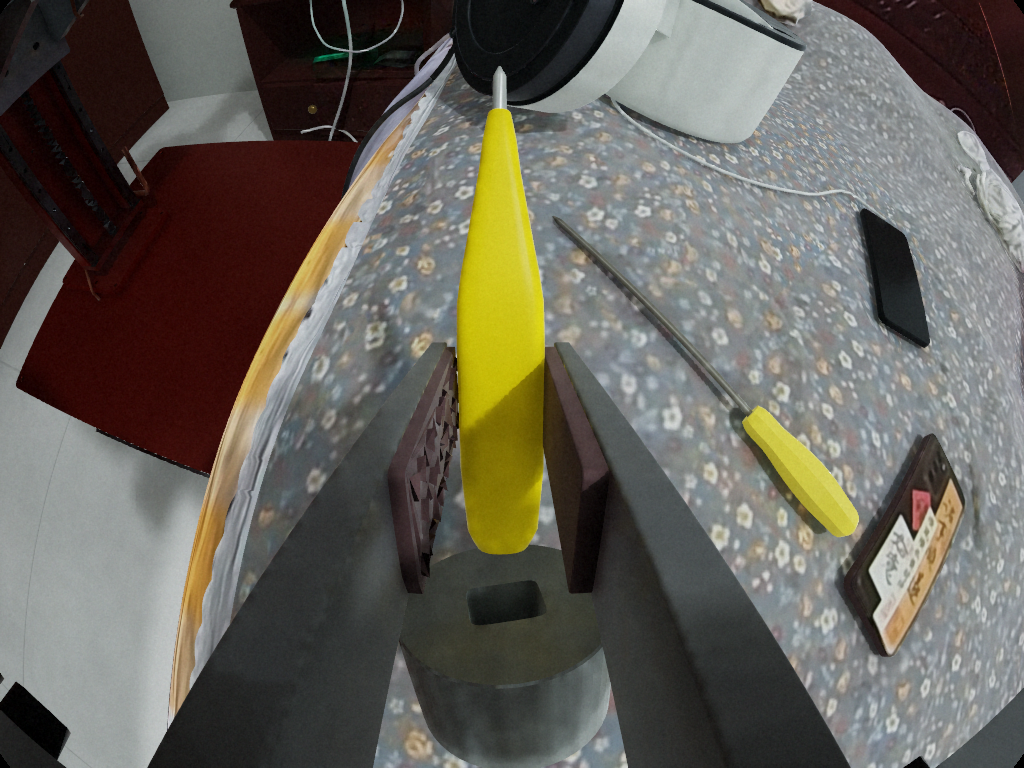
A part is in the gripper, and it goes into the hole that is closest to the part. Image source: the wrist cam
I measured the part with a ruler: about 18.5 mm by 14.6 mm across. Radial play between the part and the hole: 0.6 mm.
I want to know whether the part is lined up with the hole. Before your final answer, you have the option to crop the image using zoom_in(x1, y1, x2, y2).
zoom_in(280, 210, 720, 650)
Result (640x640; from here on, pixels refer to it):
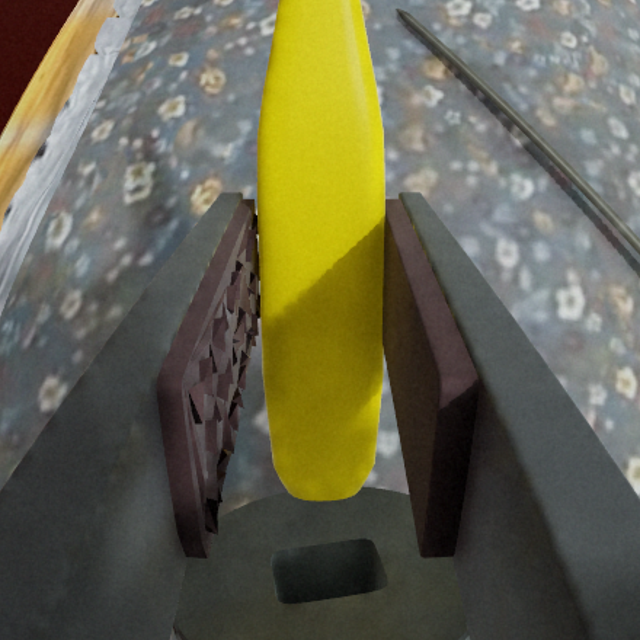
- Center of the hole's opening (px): (327, 569)
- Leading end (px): (323, 483)
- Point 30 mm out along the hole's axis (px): (313, 426)
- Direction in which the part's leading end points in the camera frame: [0.00, 0.96, 0.27]
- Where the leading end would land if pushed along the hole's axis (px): (330, 552)
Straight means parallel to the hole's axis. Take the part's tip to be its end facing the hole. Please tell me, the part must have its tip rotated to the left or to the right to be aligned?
To the right.
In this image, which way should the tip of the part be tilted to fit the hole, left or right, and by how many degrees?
Right, 3 degrees
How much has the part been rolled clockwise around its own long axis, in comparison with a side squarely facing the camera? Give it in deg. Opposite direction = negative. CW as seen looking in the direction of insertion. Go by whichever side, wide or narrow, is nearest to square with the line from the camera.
-2
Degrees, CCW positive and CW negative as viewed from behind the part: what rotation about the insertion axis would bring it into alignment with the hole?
6°
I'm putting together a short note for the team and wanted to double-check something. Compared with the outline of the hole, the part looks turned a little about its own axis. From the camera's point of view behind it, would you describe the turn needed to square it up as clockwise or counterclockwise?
Counterclockwise
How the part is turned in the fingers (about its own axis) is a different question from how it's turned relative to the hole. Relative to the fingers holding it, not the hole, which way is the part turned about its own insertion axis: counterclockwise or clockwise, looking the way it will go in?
Counterclockwise
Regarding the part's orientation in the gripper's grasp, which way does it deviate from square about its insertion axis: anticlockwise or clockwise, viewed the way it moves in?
Anticlockwise
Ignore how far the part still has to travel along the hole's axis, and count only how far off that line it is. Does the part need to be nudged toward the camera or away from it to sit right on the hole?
Toward it
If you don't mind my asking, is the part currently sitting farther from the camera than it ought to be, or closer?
farther
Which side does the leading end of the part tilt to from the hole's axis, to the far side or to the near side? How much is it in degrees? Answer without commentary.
Far side, 4°
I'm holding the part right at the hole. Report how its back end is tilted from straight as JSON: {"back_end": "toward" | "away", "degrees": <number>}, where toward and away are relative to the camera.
{"back_end": "toward", "degrees": 4}
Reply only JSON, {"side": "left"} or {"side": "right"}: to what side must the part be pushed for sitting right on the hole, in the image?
{"side": "left"}
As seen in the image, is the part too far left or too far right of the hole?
Too far right
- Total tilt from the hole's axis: 5°
